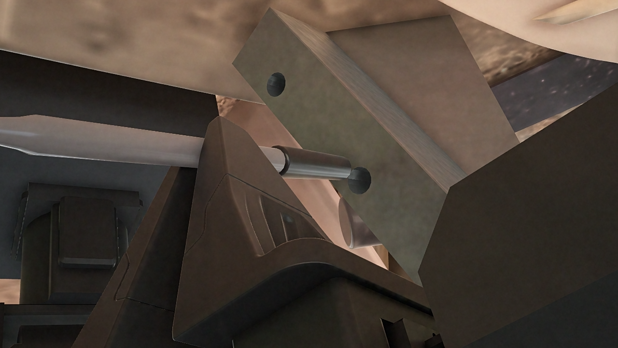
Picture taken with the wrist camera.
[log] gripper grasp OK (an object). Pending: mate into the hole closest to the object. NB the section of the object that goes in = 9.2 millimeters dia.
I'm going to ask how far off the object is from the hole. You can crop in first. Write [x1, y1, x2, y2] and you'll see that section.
[260, 100, 410, 250]
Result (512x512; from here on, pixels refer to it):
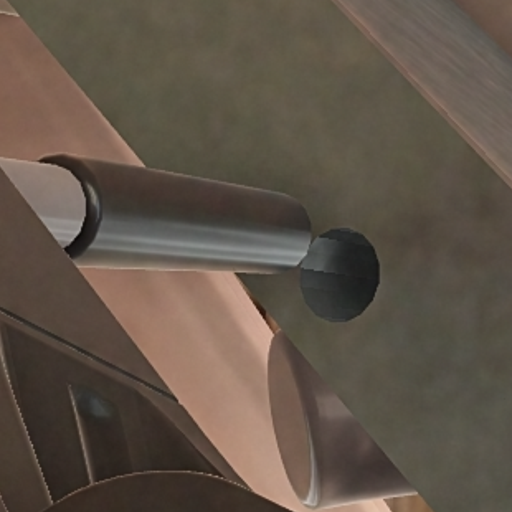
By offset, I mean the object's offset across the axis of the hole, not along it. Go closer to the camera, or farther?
Farther.
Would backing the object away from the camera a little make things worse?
No
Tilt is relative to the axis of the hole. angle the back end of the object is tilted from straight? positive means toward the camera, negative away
+7°
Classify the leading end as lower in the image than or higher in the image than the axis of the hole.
Higher
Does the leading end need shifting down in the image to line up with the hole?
Yes
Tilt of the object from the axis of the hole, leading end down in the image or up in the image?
Up
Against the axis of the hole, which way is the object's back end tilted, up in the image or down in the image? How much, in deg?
Down, 2 degrees
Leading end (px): (282, 233)
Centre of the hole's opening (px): (339, 275)
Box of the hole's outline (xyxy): [299, 227, 379, 322]
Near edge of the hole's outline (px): (379, 282)
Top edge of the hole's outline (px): (347, 227)
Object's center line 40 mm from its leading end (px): (71, 211)
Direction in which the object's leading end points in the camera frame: [0.51, 0.04, 0.86]
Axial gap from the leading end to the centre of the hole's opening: 13.1 mm
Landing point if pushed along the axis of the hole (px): (350, 246)
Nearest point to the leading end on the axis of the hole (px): (270, 264)
